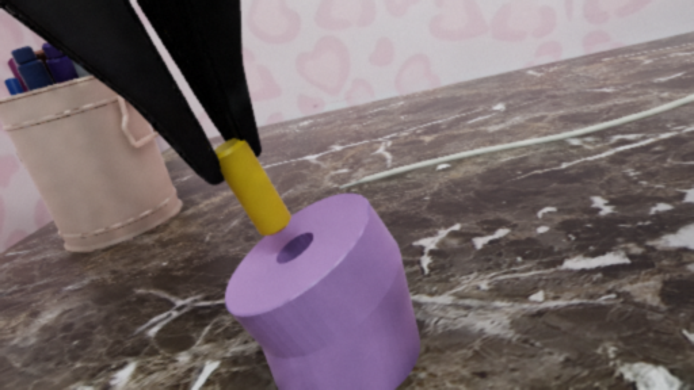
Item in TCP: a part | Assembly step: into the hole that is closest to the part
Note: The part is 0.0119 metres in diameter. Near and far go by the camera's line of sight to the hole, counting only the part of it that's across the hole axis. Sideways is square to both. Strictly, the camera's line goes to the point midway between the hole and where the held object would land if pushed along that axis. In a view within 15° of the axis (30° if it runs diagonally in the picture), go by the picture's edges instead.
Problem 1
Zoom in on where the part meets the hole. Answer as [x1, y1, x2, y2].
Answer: [170, 110, 360, 300]
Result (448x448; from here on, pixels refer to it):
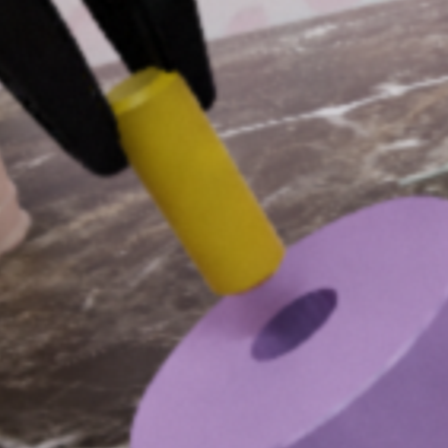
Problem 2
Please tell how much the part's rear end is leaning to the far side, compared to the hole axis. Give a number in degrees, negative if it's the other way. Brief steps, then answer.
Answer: If it were straight, the part would be seen about 71° from end-on
It's seen about 66° from end-on
Its rear end leans 71 - 66 = 5° to the near side, so its leading end points to the far side
Answer: -5
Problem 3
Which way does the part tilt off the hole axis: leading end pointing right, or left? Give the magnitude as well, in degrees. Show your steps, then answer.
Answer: Leading end at [252, 274]
30 mm back along its center line: [141, 97]
If it were straight, that would be at [119, 106]
The difference has a component of 22.4 px right
At about 7.67 px/mm, that's 22.4 / 7.67 = 2.9 mm
Its rear end leans asin(2.9 / 30) = 6° that way, so its leading end points left
Answer: Left, 6 degrees
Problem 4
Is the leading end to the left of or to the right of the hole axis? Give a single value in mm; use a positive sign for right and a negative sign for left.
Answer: -0.3
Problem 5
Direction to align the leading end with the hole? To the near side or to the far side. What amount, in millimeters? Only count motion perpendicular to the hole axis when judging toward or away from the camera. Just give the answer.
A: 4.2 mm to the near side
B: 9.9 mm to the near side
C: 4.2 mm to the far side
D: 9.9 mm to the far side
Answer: A
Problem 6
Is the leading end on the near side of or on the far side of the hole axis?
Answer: Far side
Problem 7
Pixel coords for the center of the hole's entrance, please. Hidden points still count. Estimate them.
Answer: [294, 323]
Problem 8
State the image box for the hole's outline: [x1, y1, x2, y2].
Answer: [250, 288, 338, 360]
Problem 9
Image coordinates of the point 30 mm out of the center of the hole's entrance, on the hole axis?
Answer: [164, 158]
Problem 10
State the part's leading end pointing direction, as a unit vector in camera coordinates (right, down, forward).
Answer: [0.42, 0.80, 0.42]
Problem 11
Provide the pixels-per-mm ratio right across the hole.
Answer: 7.2
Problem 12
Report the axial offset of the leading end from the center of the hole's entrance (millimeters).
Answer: 8.2 mm
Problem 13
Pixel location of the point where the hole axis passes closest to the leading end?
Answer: [260, 280]
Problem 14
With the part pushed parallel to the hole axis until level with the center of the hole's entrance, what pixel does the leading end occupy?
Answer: [285, 316]
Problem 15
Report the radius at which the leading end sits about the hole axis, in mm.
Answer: 4.2 mm
